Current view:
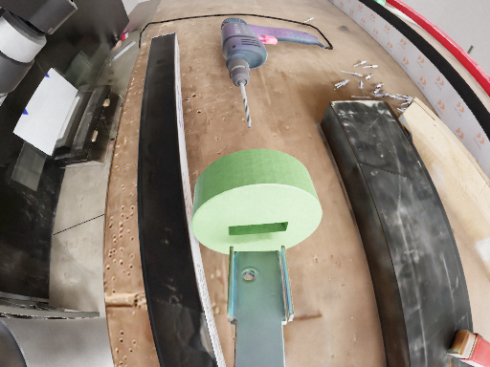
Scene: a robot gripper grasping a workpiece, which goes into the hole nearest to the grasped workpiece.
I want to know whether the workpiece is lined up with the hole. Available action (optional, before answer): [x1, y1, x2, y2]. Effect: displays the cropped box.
[130, 167, 330, 367]
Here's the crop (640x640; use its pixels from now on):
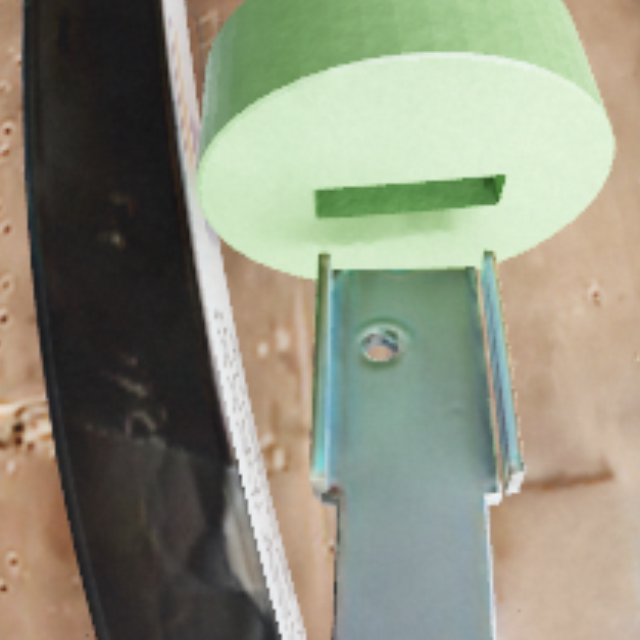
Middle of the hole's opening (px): (409, 198)
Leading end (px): (405, 263)
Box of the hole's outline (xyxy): [311, 174, 507, 219]
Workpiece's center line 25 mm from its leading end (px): (409, 355)
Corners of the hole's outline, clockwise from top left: (311, 189), (507, 174), (499, 204), (315, 219)
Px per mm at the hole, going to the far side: 2.3
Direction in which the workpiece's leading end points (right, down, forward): [0.01, -0.55, 0.83]
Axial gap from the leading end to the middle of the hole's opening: 10.1 mm
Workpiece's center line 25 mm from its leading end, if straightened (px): (417, 367)
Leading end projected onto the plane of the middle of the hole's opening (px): (401, 224)
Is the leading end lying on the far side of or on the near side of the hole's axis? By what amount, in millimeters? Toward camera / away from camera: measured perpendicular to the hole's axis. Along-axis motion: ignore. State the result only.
Far side, 11.6 mm
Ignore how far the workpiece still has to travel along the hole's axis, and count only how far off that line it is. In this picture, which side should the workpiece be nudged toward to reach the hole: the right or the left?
It should be nudged toward the right.
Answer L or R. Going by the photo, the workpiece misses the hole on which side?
L
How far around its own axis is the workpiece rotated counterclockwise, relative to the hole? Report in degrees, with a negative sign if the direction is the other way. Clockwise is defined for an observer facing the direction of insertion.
1
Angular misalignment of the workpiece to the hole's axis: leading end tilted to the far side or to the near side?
Far side
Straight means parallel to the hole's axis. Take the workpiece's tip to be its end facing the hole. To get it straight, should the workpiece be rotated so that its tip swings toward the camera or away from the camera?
Toward the camera
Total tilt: 14°
